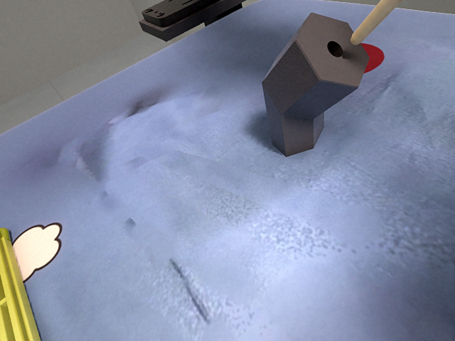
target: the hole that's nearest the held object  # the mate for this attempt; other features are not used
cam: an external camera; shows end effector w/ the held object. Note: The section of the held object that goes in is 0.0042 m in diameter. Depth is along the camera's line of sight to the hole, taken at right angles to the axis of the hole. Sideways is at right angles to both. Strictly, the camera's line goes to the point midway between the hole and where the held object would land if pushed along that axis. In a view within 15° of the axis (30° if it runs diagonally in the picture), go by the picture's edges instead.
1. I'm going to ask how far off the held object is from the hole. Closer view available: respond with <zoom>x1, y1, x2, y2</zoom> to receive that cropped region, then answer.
<zoom>290, 0, 390, 100</zoom>
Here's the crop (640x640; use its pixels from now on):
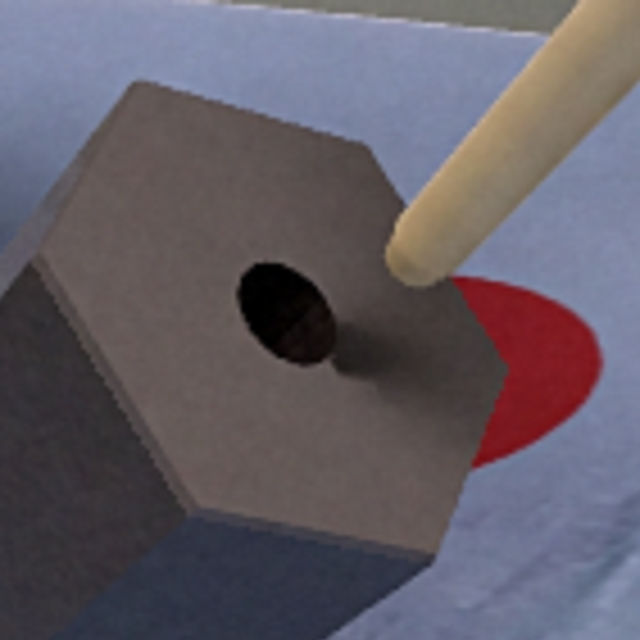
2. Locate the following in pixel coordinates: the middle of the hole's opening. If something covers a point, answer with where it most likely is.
(287, 313)
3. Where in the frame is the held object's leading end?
(408, 265)
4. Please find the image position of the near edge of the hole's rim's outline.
(257, 341)
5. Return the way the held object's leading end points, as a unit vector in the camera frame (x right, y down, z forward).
[-0.27, 0.33, 0.91]
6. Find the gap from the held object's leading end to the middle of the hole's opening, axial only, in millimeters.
5.6
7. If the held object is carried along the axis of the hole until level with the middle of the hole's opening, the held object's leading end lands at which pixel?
(331, 336)
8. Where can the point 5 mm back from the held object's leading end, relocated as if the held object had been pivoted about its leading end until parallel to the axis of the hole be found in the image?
(486, 194)
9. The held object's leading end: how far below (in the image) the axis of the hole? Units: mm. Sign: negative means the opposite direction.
2.6
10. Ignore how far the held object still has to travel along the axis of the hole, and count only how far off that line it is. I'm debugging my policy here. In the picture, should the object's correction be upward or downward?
Upward
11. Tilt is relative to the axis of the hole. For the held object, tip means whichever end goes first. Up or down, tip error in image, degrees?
Down 5°
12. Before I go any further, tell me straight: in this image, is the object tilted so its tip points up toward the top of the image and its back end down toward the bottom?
No
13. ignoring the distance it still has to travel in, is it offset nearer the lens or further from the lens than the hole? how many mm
further from the lens, 1.4 mm
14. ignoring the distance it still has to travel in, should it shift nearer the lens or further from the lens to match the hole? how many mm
nearer the lens, 1.4 mm
